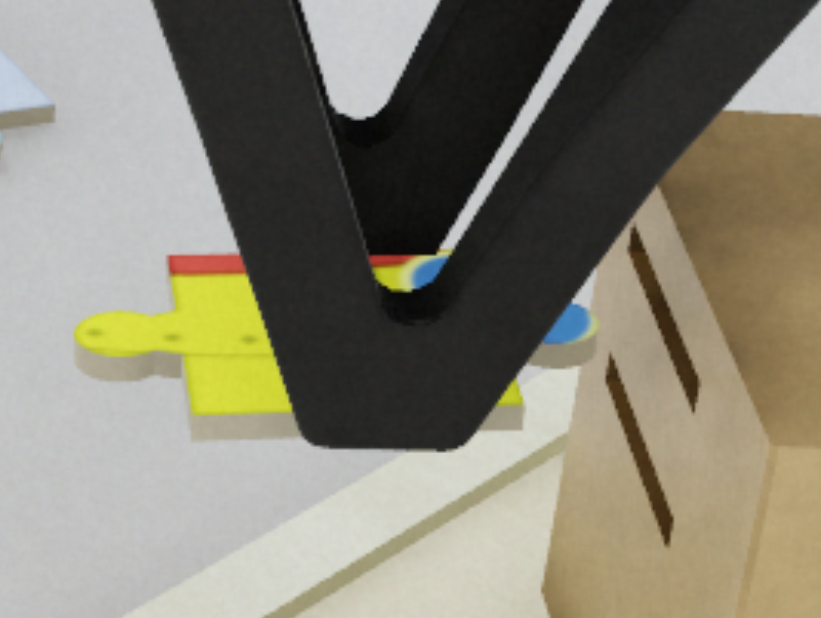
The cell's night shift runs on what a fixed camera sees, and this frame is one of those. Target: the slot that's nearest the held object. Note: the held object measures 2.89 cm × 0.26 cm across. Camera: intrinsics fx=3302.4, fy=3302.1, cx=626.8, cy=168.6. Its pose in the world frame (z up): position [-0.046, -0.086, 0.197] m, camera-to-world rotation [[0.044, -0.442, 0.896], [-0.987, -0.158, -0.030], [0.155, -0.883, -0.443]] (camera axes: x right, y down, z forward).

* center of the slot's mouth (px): [662, 314]
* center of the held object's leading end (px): [597, 332]
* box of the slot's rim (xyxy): [627, 220, 700, 415]
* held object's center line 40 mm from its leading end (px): [158, 345]
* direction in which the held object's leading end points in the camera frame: [0.98, -0.02, 0.21]
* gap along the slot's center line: 5.6 mm
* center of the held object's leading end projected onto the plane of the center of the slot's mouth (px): [656, 334]
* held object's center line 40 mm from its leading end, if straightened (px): [160, 317]
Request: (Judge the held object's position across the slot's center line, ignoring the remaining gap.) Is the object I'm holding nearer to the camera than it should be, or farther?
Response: It's farther than it should be.
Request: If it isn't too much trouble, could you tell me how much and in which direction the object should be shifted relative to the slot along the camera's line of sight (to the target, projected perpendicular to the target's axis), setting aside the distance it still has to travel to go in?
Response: 1.9 mm toward the camera
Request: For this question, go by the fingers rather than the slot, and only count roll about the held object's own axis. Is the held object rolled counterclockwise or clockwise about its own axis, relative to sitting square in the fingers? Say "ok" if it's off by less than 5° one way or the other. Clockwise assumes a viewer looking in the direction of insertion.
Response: ok
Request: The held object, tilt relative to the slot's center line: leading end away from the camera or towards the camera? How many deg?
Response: towards, 2°
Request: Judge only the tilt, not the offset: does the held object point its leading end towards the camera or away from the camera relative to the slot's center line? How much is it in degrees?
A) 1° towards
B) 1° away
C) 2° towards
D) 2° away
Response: C
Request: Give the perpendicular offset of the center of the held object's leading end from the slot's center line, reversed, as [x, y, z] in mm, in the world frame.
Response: [-0.7, -0.2, 2.6]
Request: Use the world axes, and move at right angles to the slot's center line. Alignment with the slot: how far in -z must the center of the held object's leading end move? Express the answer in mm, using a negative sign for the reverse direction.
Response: -2.6
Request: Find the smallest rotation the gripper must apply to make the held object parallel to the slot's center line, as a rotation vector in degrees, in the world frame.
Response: [4, 1, 0]
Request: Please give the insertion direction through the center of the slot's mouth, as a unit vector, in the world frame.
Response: [0.24, -0.97, 0.00]
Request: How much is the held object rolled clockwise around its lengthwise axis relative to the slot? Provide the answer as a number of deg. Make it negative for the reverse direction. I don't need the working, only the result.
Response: -1
